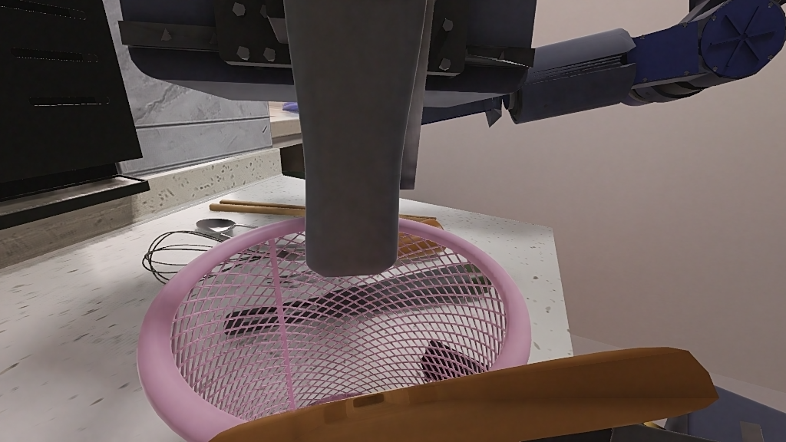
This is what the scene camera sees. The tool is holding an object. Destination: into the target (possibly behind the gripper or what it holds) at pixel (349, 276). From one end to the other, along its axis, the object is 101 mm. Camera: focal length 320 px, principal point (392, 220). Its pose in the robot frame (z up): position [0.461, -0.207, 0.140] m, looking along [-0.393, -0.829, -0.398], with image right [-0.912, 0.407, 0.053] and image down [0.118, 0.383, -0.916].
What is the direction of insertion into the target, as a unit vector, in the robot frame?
[0.00, 0.00, -1.00]
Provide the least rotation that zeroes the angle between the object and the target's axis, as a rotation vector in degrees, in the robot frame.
[3, 0, 0]
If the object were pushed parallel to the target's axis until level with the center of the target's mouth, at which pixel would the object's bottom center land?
(351, 275)
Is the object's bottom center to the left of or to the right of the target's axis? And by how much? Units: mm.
right, 0.4 mm
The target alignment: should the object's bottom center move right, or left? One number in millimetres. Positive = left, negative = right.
0.4
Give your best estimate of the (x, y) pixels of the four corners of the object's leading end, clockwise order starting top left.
(313, 259), (385, 257), (390, 276), (312, 280)
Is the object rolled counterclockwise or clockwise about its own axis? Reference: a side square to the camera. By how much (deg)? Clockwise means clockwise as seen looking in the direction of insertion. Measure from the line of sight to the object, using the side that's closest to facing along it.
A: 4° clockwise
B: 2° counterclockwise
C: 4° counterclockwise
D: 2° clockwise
C
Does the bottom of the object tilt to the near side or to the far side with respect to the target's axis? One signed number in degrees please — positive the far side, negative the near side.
3
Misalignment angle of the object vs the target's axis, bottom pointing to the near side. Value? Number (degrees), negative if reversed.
-3
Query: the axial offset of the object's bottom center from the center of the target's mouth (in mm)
2.1 mm
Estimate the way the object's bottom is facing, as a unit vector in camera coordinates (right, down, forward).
[-0.07, 0.89, 0.45]
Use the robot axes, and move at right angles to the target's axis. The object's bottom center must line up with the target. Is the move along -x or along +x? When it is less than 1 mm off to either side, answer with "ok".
ok
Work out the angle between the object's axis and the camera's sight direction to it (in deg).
55°
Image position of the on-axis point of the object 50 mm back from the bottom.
(355, 39)
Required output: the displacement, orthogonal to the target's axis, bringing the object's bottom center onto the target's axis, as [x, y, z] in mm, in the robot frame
[0.5, 0.4, 0.0]
